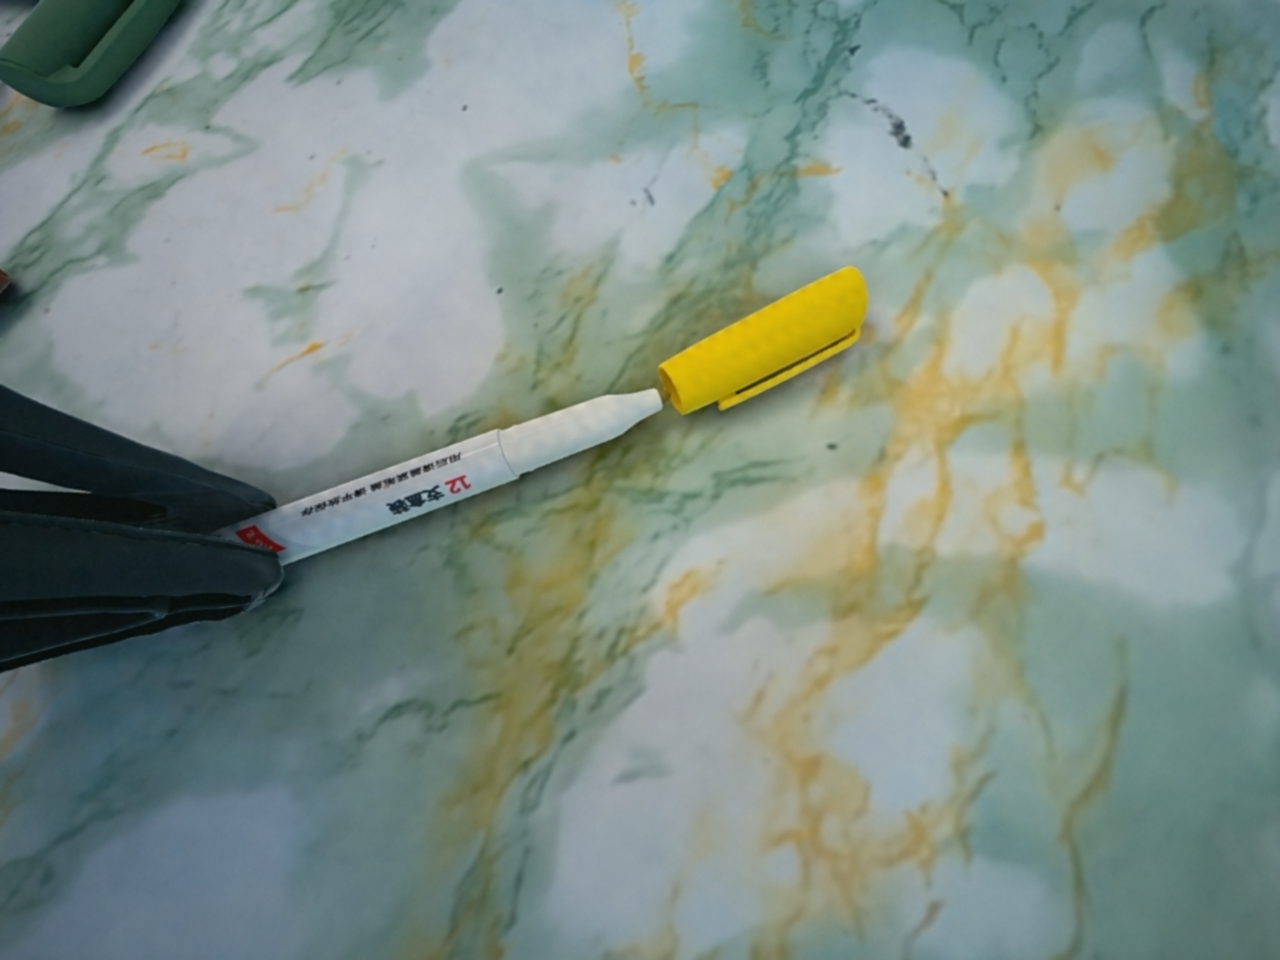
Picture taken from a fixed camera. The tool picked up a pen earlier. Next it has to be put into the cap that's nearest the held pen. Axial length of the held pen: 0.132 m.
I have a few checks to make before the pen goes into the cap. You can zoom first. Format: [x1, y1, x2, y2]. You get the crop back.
[530, 290, 730, 490]
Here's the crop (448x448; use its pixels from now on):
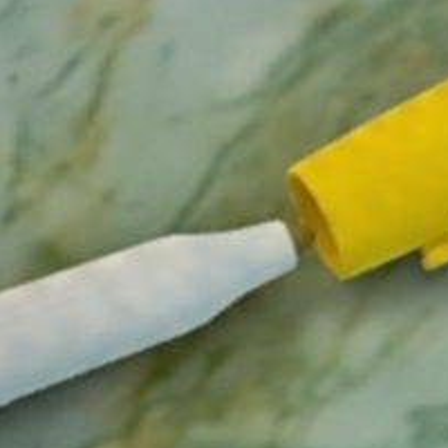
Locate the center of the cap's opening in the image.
(315, 225)
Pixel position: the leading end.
(315, 233)
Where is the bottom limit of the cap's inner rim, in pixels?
(339, 274)
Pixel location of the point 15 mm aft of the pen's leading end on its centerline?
(149, 294)
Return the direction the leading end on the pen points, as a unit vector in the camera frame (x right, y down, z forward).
[0.94, -0.34, 0.01]
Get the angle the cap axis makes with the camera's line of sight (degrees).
78°
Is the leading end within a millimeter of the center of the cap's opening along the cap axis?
yes
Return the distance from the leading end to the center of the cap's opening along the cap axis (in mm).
0.6 mm
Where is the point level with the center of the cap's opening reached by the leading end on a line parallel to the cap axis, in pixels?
(321, 230)
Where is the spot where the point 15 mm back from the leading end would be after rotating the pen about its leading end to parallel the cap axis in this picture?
(158, 313)
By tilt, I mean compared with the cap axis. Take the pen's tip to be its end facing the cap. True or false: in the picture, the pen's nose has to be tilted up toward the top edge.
True
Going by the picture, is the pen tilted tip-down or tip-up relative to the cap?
tip-down
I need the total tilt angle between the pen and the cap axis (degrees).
8°
